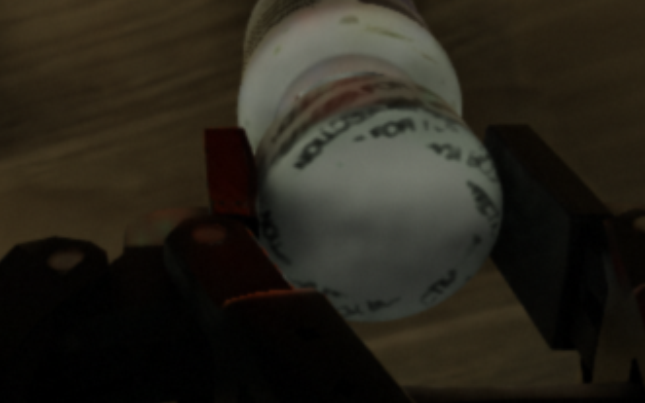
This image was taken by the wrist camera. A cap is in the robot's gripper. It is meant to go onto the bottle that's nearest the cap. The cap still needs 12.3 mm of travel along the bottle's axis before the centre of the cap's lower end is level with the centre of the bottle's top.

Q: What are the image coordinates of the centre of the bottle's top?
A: (356, 151)

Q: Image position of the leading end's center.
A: (361, 175)

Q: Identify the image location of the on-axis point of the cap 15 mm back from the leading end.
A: (378, 217)

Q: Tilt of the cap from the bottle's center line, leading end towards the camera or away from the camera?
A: Towards

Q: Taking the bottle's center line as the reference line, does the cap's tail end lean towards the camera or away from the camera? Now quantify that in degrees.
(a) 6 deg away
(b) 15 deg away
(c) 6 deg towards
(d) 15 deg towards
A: a

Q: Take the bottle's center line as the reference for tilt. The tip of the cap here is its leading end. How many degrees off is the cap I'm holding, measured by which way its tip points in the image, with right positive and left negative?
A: -5°

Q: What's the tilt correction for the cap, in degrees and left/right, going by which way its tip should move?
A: 5° right

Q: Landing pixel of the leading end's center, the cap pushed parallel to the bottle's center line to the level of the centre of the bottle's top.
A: (355, 150)

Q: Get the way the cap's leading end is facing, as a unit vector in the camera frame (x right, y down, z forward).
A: [0.00, -0.41, 0.91]

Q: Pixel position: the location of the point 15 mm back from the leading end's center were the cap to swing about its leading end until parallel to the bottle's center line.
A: (369, 210)
